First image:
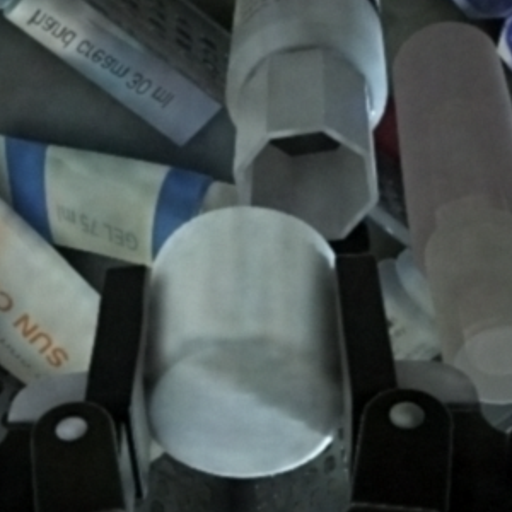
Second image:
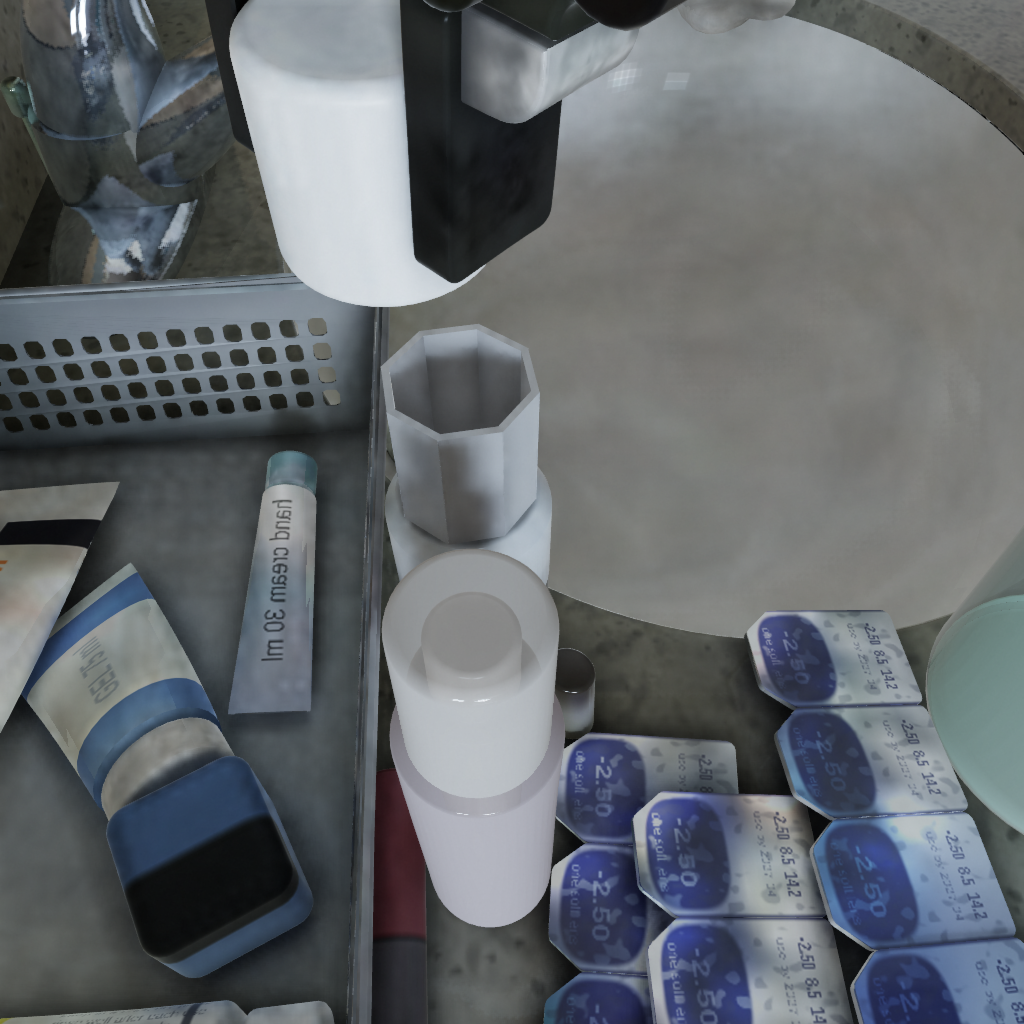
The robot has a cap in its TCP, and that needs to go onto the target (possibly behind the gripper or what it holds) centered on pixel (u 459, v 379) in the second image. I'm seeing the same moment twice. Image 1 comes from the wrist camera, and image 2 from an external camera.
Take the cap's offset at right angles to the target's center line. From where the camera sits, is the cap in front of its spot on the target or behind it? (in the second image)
behind
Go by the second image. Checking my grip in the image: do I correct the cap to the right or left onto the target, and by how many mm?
Right, 8.9 mm
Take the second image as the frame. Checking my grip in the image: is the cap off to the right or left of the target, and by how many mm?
Left, 8.9 mm
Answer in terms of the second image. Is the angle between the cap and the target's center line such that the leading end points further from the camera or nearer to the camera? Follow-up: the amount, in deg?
further, 1°
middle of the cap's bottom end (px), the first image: (245, 278)
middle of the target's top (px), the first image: (305, 187)
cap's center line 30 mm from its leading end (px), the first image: (242, 393)
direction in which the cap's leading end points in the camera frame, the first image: [0.08, -0.60, 0.79]
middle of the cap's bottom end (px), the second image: (391, 237)
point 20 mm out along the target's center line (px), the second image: (453, 291)
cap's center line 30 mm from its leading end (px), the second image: (366, 50)
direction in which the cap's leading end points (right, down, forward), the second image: [0.00, 0.56, 0.83]
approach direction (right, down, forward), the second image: [0.00, 0.58, 0.82]
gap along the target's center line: 26.1 mm
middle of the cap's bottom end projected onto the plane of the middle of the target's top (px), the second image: (407, 356)
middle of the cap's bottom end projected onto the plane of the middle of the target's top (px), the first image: (250, 198)
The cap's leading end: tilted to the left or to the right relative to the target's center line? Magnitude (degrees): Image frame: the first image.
left, 1°
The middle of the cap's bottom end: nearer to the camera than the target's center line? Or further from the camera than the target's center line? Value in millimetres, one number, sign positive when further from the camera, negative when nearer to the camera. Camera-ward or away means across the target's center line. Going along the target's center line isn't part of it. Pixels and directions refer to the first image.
3.1
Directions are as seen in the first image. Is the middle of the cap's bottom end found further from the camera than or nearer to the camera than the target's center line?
further
